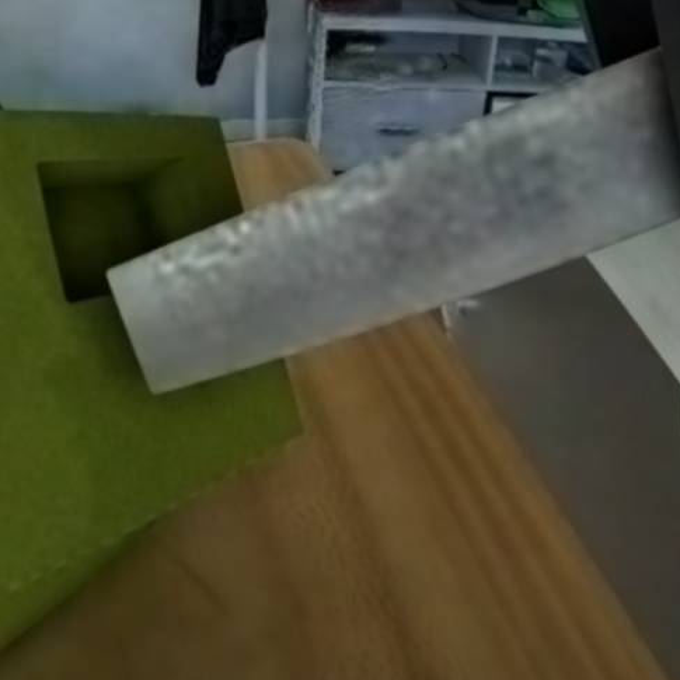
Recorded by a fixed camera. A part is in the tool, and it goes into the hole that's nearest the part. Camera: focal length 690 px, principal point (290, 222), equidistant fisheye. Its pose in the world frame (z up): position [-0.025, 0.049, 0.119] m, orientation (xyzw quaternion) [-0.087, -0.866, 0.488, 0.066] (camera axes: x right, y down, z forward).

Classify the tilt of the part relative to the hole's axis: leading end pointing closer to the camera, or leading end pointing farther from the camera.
closer
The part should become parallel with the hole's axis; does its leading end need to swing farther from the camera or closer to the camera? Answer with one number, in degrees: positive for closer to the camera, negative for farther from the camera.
-14
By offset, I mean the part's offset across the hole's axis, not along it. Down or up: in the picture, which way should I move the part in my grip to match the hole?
up
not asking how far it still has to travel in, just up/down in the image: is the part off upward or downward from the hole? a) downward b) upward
a
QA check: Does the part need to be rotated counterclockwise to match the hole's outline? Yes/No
No
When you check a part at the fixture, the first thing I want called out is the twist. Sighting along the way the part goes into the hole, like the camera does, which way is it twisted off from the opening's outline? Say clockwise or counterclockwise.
counterclockwise
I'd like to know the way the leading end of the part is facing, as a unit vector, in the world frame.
[0.81, -0.31, -0.50]
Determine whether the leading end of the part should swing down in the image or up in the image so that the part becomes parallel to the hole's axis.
up
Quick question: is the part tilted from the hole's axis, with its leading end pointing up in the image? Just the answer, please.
no
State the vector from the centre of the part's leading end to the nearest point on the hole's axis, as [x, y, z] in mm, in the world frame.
[1.8, -7.8, 9.7]
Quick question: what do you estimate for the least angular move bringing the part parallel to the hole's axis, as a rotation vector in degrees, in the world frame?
[-5, 6, -12]
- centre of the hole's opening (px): (133, 221)
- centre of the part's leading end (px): (178, 310)
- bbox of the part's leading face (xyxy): [101, 242, 239, 397]
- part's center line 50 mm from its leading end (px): (579, 162)
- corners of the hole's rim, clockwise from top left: (34, 161), (187, 157), (217, 271), (67, 303)
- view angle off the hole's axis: 44 degrees
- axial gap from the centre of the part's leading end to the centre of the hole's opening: 4.2 mm
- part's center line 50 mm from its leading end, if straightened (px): (583, 196)
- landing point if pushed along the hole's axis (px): (156, 316)
